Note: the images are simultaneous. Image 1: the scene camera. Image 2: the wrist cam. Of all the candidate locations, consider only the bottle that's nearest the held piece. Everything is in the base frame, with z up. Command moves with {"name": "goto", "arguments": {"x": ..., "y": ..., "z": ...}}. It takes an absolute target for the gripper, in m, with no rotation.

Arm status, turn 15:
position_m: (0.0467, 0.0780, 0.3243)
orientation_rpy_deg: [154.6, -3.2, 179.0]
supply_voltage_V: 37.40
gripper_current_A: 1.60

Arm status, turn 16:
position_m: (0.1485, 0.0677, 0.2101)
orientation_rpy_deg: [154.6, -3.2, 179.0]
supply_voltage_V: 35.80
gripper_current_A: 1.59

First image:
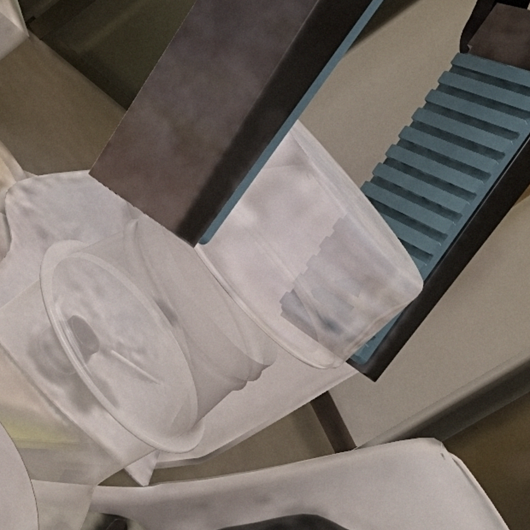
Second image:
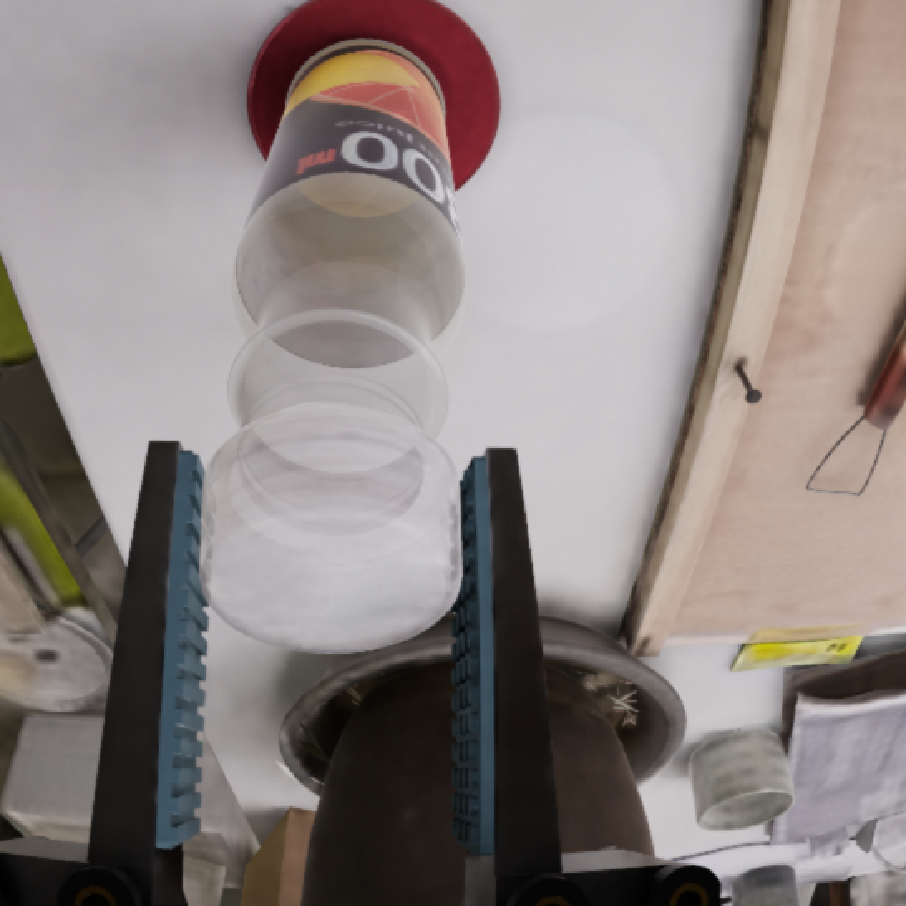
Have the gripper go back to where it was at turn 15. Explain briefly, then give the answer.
Now at (0.1485, 0.0677, 0.2101)
Move by (-0.1018, 0.0103, 0.1142)
x: 0.1485 - 0.1018 = 0.0467
y: 0.0677 + 0.0103 = 0.0780
z: 0.2101 + 0.1142 = 0.3243
Answer: {"name": "goto", "arguments": {"x": 0.0467, "y": 0.0780, "z": 0.3243}}
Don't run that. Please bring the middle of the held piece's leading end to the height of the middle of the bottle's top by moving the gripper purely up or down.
{"name": "goto", "arguments": {"x": 0.1485, "y": 0.0677, "z": 0.2013}}
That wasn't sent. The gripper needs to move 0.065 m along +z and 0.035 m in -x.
{"name": "goto", "arguments": {"x": 0.1135, "y": 0.0677, "z": 0.2751}}
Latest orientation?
[154.6, -3.2, 179.0]
